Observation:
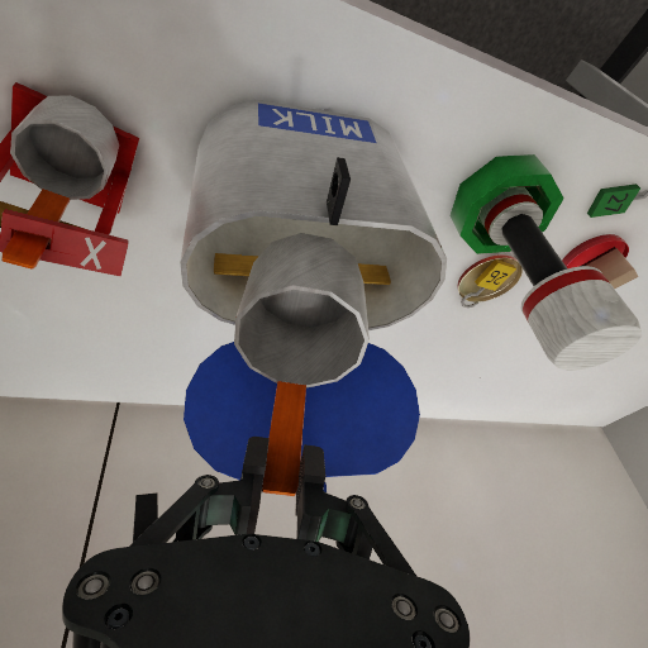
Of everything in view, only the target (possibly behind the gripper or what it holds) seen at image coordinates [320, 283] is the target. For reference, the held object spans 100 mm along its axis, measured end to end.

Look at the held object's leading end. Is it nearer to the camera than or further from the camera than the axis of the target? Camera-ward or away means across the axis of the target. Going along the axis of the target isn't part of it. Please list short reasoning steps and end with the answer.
Leading end at [307, 284], target at [320, 283]
Gap along the axis ≈ 10.4 mm
Pushed straight in, it lands at [305, 270]
Its miss has a component of 14.2 px nearer to the camera
Scale that way ≈ 1.26 px/mm
Offset = 14.2 / 1.26 = 11.3 mm
=> nearer

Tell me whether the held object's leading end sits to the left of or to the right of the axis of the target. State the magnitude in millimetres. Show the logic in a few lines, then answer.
Leading end at [307, 284], target at [320, 283]
Gap along the axis ≈ 10.4 mm
Pushed straight in, it lands at [305, 270]
Its miss has a component of 13.0 px to the left
Scale that way ≈ 1.79 px/mm
Offset = 13.0 / 1.79 = 7.3 mm
=> left, 7.3 mm

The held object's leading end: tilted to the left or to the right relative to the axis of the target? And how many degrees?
right, 7°

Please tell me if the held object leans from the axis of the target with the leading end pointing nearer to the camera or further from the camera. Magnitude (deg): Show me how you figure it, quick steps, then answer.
If it were straight, the held object would be seen about 47° from end-on
It's seen about 33° from end-on
Its tail end leans 47 - 33 = 14° nearer to the camera, so its leading end points further from the camera
=> further, 14°
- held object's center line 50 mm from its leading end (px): [300, 348]
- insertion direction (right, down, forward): [-0.11, -0.79, 0.60]
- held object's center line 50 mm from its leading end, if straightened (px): [316, 364]
